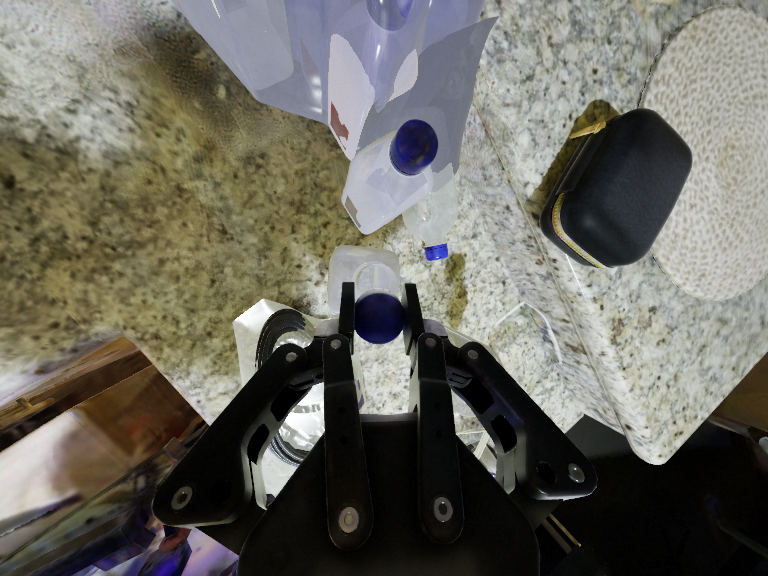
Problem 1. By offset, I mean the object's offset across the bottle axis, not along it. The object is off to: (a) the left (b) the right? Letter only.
a
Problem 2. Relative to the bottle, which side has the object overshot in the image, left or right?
Left
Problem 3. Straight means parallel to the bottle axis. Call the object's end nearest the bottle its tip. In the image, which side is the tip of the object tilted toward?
Right
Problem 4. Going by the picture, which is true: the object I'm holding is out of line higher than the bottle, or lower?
lower
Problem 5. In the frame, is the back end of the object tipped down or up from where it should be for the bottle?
down
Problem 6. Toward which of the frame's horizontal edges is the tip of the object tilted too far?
Toward the top edge
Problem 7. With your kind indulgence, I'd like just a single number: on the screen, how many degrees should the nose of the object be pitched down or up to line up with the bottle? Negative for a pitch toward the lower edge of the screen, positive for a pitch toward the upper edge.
-5°
